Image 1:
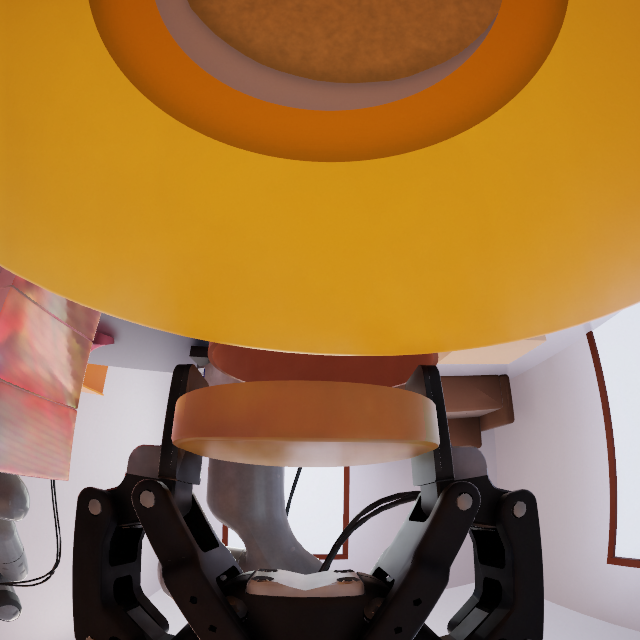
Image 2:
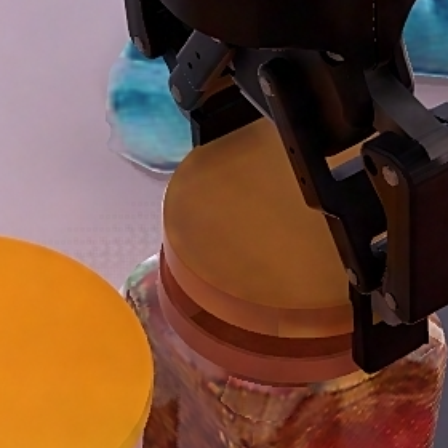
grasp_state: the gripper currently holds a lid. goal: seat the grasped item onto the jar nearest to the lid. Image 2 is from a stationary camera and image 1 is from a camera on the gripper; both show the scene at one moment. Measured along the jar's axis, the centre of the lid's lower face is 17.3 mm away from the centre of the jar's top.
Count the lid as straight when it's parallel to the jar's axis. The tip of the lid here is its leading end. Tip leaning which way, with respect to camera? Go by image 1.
Away from the camera.
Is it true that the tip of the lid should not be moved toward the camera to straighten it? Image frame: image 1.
No
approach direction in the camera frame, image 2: [-0.09, 0.71, 0.70]
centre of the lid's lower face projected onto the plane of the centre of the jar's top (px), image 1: (307, 369)
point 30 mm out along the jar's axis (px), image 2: (296, 191)
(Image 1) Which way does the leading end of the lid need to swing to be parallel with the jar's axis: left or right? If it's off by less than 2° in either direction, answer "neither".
neither
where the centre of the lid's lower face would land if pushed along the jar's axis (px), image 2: (298, 278)
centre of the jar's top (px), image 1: (322, 370)
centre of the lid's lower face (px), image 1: (305, 422)
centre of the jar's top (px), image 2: (288, 267)
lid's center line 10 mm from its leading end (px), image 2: (303, 209)
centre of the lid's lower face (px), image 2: (303, 234)
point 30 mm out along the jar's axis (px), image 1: (320, 463)
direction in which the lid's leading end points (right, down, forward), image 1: [-0.01, -0.86, 0.51]
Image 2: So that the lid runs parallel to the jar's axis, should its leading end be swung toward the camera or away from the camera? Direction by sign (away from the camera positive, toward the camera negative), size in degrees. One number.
-1.9
